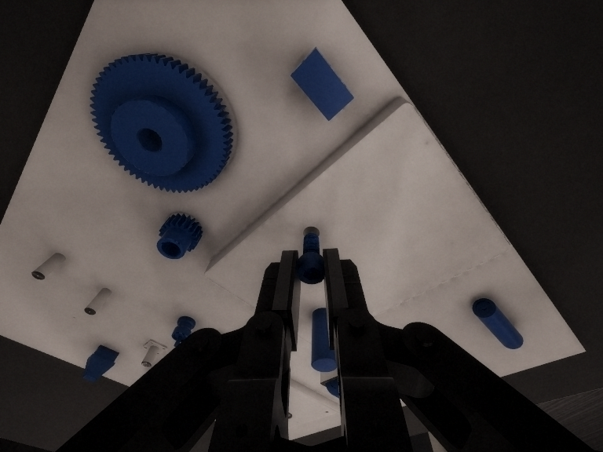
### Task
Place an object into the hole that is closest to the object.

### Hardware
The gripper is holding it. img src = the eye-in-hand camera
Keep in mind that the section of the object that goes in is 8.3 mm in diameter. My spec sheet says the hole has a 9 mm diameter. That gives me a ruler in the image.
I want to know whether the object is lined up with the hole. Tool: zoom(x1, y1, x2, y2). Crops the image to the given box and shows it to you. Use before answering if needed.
zoom(250, 210, 350, 310)
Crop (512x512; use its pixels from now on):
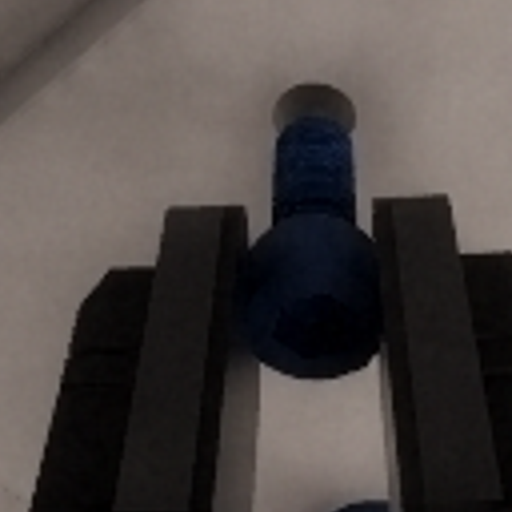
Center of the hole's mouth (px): (313, 117)
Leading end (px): (313, 147)
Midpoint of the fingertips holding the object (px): (314, 334)
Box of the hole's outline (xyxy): [272, 84, 355, 150]
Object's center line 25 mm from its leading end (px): (311, 302)
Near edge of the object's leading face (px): (314, 113)
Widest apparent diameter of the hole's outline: 82 px
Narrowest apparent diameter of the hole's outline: 66 px
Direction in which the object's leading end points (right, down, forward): [0.04, -0.51, 0.86]
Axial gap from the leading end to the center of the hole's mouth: 6 mm
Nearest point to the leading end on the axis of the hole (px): (312, 153)
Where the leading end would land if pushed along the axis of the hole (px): (314, 112)

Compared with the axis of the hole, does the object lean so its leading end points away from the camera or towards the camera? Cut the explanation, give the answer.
Away

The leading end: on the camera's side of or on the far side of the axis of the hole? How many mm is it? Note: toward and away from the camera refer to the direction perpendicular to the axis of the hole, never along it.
Camera's side, 1 mm
